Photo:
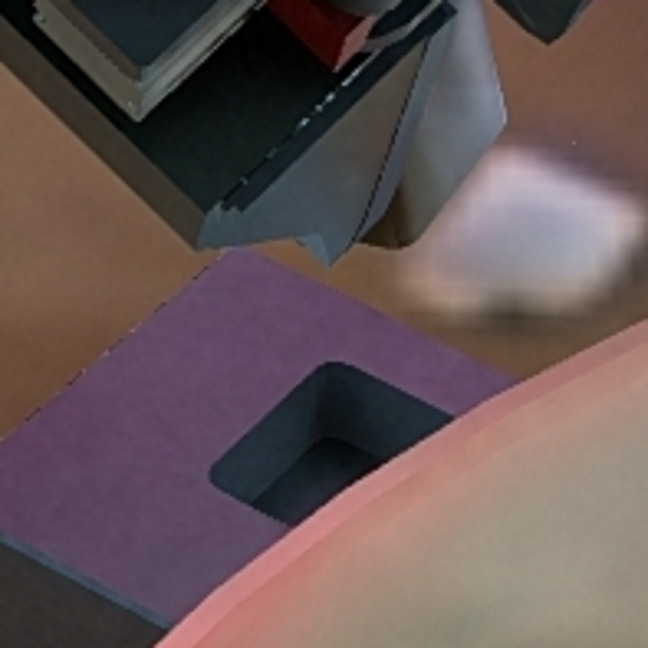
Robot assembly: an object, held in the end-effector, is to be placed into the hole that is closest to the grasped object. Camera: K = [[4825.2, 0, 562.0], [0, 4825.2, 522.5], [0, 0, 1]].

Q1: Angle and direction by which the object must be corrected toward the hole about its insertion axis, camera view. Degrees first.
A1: 3.5° clockwise
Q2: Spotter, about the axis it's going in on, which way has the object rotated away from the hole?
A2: Counterclockwise
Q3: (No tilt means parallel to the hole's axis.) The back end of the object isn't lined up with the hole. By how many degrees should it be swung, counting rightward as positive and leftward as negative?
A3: +13.1°
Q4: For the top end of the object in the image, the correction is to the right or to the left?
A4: right
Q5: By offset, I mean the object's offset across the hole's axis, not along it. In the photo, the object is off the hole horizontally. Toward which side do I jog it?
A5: The right side
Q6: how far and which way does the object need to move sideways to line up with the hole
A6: 3 mm right
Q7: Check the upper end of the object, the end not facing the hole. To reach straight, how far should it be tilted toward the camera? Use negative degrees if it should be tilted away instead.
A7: 4.3°
